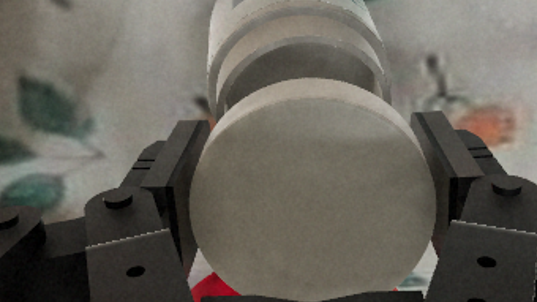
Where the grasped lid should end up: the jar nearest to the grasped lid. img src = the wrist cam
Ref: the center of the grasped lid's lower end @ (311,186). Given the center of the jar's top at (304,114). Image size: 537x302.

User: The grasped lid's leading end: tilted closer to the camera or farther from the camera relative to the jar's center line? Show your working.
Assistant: Leading end at (311,186)
10 mm back along its center line: (311,208)
If it were straight, that would be at (317,217)
The difference has a component of 8.2 px closer to the camera
At about 3.58 px/mm, that's 8.2 / 3.58 = 2.3 mm
Its tail end leans asin(2.3 / 10) = 13° that way, so its leading end points farther from the camera
Answer: farther
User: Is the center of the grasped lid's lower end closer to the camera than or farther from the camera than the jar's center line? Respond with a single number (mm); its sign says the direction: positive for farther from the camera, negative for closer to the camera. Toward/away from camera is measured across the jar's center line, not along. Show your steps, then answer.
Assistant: Leading end at (311,186), jar at (304,114)
Gap along the axis ≈ 19.0 mm
Pushed straight on, it lands at (303,136)
Its miss has a component of 21.7 px farther from the camera
Scale that way ≈ 3.34 px/mm
Offset = 21.7 / 3.34 = 6.5 mm
Answer: +6.5
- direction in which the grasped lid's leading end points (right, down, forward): [0.03, -0.33, 0.94]
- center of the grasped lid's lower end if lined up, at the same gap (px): (313,162)
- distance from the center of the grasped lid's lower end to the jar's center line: 6.6 mm
